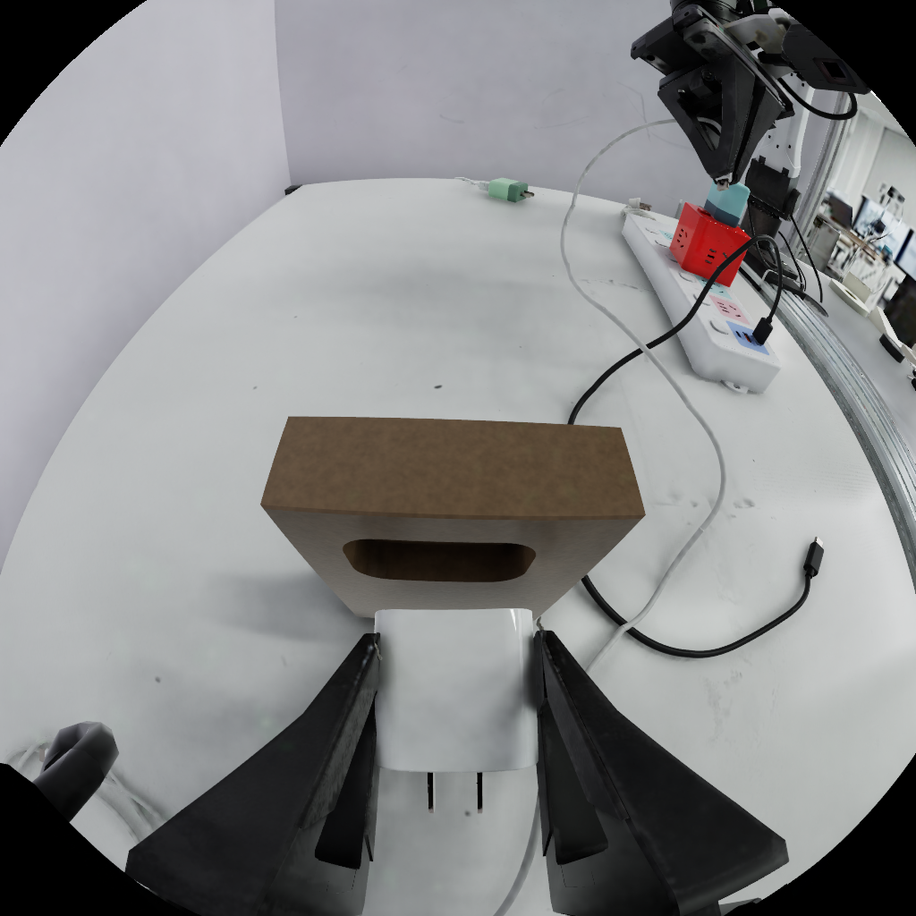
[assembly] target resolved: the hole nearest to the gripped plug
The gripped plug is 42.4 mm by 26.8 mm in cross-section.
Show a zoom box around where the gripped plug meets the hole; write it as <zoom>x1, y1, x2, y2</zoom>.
<zoom>240, 530, 620, 910</zoom>
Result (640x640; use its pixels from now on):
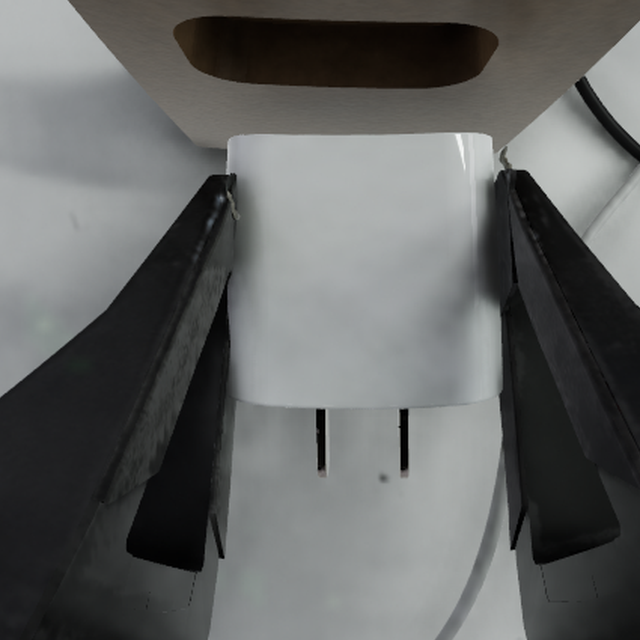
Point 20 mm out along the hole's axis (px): (331, 202)
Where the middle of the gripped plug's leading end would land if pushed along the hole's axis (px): (360, 104)

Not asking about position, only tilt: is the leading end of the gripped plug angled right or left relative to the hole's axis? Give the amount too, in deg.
1° left

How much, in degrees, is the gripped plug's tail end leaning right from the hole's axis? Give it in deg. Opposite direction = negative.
1
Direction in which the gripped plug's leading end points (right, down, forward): [-0.01, -0.85, 0.53]

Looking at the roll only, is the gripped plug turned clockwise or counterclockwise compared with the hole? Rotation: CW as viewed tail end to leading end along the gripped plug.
Counterclockwise
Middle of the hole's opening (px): (335, 58)
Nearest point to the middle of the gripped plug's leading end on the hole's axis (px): (334, 111)

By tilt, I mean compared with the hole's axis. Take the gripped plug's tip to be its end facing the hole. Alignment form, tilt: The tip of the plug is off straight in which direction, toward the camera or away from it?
The tip is off straight by 3° toward the camera.

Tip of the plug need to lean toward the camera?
No
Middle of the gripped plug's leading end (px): (360, 147)

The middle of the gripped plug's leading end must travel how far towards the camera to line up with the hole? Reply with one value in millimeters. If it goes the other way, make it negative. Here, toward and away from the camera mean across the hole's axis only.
23.9
